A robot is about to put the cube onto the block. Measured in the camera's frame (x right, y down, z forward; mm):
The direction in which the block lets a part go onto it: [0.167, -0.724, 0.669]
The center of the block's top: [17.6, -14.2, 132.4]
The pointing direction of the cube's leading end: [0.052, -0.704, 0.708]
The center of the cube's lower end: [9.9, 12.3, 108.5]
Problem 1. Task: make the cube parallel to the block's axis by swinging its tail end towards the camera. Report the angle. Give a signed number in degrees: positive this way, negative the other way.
-2
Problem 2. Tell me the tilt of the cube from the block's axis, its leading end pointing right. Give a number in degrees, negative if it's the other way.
-7
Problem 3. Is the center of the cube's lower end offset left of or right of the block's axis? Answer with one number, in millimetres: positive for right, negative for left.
-2
